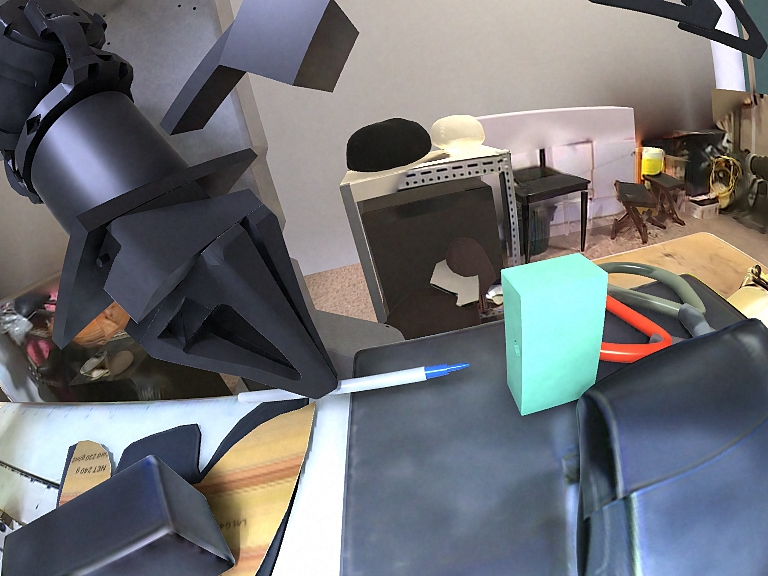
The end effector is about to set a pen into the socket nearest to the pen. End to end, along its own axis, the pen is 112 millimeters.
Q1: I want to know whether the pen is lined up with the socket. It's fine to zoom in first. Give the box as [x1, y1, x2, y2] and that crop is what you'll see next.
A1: [410, 250, 590, 430]
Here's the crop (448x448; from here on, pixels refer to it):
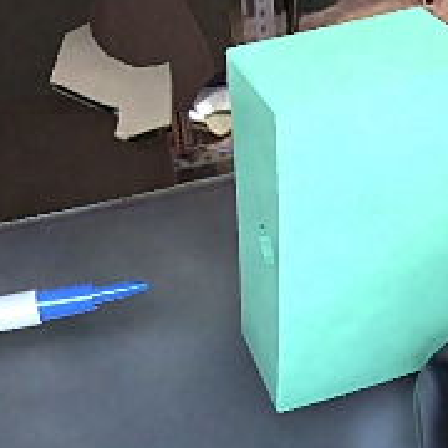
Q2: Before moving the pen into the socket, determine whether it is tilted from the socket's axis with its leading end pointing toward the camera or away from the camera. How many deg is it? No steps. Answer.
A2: toward, 7.5 deg
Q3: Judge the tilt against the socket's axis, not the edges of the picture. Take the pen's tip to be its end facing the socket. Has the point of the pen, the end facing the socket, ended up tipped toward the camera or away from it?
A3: Toward the camera
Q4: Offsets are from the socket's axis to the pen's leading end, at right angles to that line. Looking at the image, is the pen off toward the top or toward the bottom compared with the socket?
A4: It's off toward the bottom of the image.
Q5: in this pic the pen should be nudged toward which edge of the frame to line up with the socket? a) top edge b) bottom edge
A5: a
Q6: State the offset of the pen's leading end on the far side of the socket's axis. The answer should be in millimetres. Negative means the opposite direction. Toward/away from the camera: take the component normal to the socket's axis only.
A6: -2.4
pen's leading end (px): [147, 285]
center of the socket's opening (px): [266, 244]
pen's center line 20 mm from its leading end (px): [27, 308]
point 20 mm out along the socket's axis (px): [151, 272]
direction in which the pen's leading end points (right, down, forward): [0.95, -0.22, -0.22]
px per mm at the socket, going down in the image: 5.9
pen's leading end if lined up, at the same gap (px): [143, 274]
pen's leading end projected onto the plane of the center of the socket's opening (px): [272, 254]
